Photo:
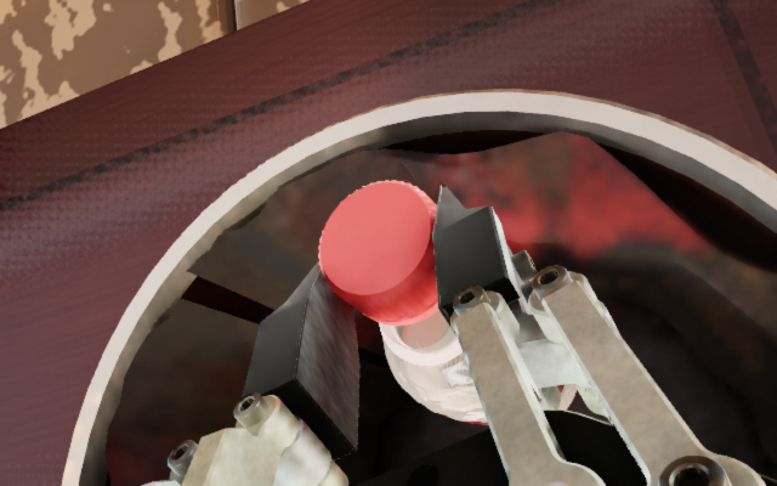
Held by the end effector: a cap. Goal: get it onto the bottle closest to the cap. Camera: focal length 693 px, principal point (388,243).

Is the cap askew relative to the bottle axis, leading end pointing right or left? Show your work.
Leading end at (404,265)
10 mm back along its center line: (387,249)
If it were straight, that would be at (391,255)
The difference has a component of 3.7 px left
At about 4.1 px/mm, that's 3.7 / 4.1 = 0.9 mm
Its back end leans asin(0.9 / 10) = 5° that way, so its leading end points right
Answer: right
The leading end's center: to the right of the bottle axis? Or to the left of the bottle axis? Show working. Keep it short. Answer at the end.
Leading end at (404,265), bottle at (427,312)
Gap along the axis ≈ 49.6 mm
Pushed straight on, it lands at (455,304)
Its miss has a component of 29.1 px right
Scale that way ≈ 3.13 px/mm
Offset = 29.1 / 3.13 = 9.3 mm
Answer: right
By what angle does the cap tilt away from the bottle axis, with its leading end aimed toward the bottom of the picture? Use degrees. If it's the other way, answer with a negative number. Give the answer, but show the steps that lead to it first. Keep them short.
Leading end at (404,265)
10 mm back along its center line: (387,249)
If it were straight, that would be at (391,255)
The difference has a component of 5.8 px toward the top of the picture
At about 4.17 px/mm, that's 5.8 / 4.17 = 1.4 mm
Its back end leans asin(1.4 / 10) = 8° that way, so its leading end points toward the bottom of the picture
Answer: 8
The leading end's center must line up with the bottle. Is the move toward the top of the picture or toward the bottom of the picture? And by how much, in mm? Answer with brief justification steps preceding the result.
Leading end at (404,265), bottle at (427,312)
Gap along the axis ≈ 49.6 mm
Pushed straight on, it lands at (455,304)
Its miss has a component of 6.3 px toward the top of the picture
Scale that way ≈ 3.19 px/mm
Offset = 6.3 / 3.19 = 2.0 mm
Answer: 2.0 mm down
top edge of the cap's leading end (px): (407,209)
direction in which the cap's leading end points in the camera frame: [0.42, 0.39, 0.82]
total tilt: 10°
